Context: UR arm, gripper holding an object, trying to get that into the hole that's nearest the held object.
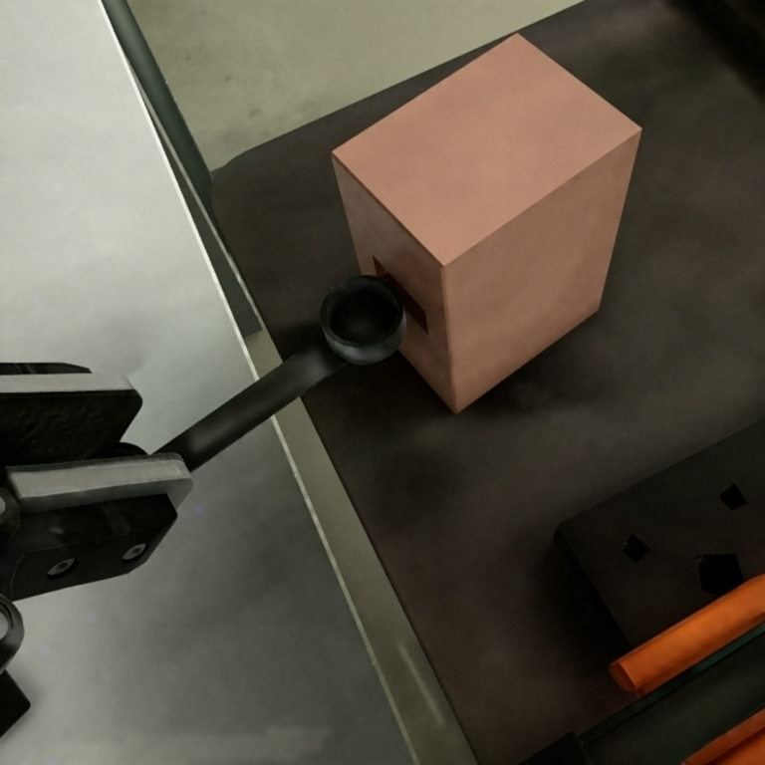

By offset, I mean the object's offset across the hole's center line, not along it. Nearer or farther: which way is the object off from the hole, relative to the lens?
Nearer

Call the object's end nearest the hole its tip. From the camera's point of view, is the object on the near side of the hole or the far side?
The near side.
